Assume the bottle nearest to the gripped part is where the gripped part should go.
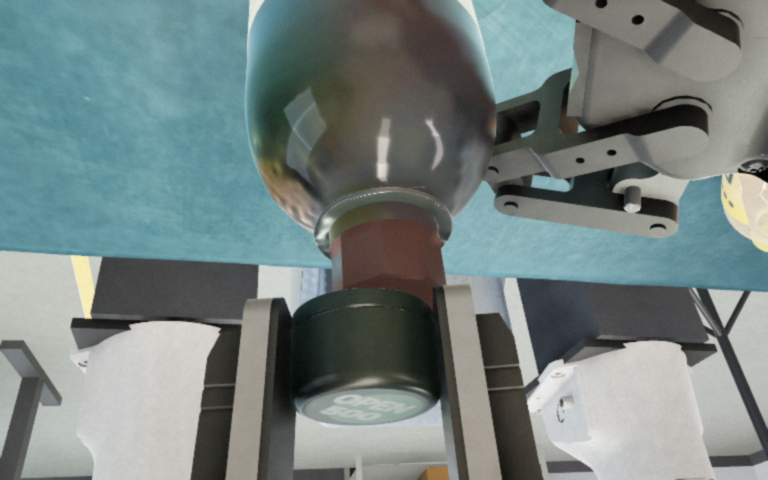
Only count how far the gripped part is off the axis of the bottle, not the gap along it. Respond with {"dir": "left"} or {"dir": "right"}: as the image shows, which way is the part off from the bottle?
{"dir": "left"}
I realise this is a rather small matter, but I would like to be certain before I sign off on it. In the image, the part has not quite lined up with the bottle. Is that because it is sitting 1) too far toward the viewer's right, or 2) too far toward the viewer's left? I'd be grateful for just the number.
2
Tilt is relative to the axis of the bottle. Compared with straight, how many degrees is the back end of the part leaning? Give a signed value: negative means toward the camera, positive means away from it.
+2.1°
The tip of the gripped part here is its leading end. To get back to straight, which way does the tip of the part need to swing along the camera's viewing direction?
Away from the camera
